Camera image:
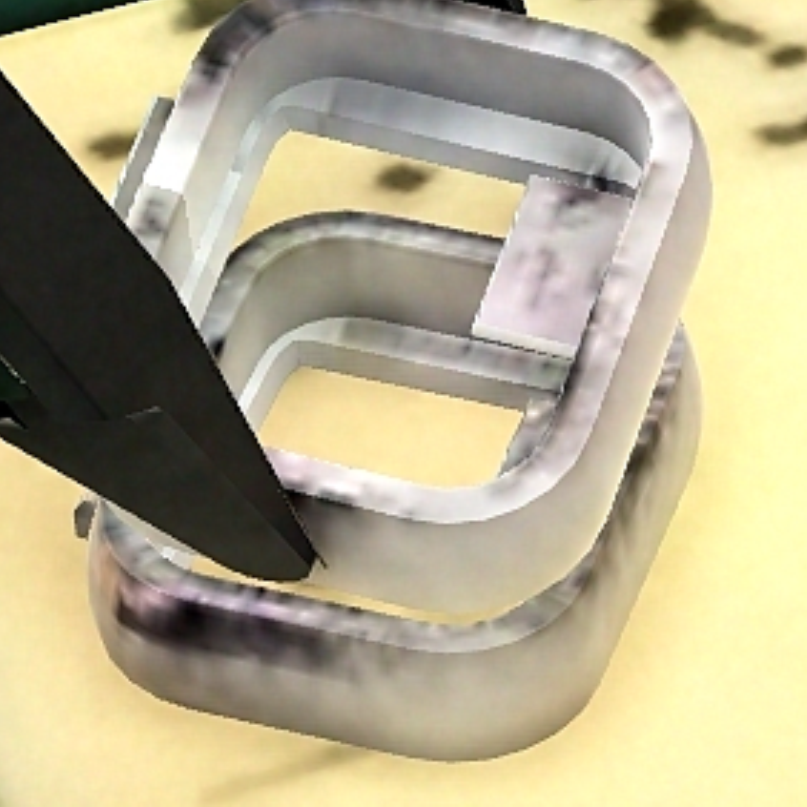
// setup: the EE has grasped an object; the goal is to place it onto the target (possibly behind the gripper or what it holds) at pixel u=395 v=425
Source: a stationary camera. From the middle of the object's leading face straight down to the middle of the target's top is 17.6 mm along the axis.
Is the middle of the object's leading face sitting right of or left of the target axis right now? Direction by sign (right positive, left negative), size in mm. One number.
1
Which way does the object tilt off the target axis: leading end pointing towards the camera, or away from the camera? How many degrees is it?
away, 13°
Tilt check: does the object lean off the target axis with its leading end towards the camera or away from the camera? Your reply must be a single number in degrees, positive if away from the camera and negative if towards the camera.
13
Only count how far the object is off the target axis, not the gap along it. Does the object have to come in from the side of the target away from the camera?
No
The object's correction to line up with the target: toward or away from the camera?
Away
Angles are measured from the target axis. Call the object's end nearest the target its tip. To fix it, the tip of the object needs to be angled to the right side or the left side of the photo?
It needs to be angled to the left side.
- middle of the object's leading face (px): x=397, y=325
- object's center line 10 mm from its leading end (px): x=390, y=253
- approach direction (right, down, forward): [0.00, 0.73, 0.69]
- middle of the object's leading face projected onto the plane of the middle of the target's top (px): x=406, y=484
